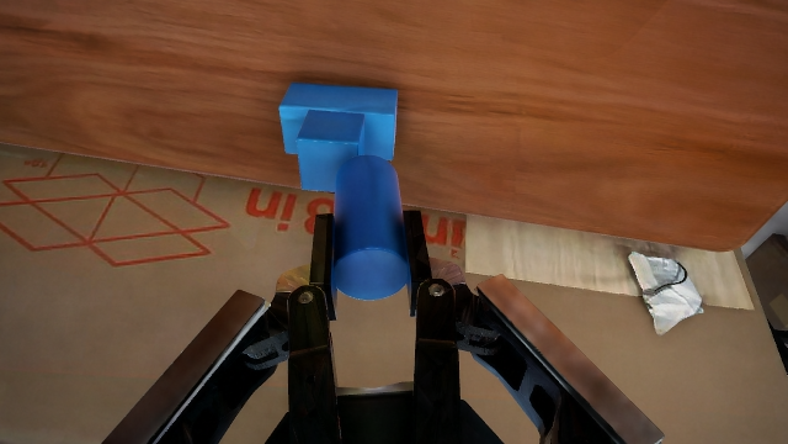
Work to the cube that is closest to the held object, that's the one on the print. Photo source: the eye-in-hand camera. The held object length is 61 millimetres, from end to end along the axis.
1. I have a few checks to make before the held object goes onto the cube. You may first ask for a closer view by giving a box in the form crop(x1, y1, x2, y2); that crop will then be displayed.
crop(250, 80, 490, 320)
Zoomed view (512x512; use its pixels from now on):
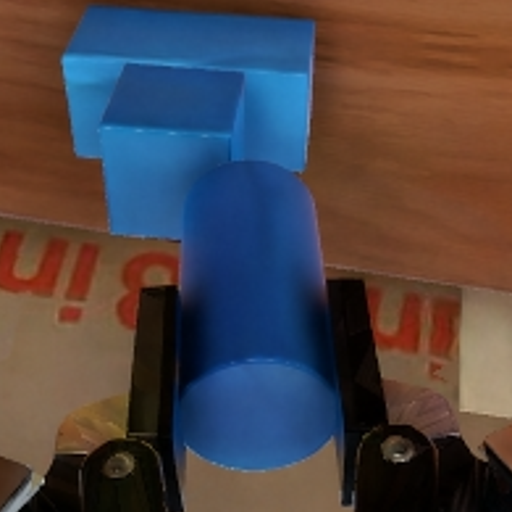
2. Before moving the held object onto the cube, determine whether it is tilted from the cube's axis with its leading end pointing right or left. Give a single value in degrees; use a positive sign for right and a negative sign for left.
-7
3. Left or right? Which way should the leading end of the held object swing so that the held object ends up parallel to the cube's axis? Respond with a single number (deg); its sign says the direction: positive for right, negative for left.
+7
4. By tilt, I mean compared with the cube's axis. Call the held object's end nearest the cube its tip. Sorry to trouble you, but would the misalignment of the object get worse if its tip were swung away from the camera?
Yes
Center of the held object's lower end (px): [249, 214]
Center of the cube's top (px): [167, 188]
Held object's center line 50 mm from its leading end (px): [255, 374]
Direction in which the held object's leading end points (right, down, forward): [-0.07, -0.66, 0.75]
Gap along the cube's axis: 4.0 mm
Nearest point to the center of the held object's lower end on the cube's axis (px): [164, 198]
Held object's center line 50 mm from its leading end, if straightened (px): [220, 377]
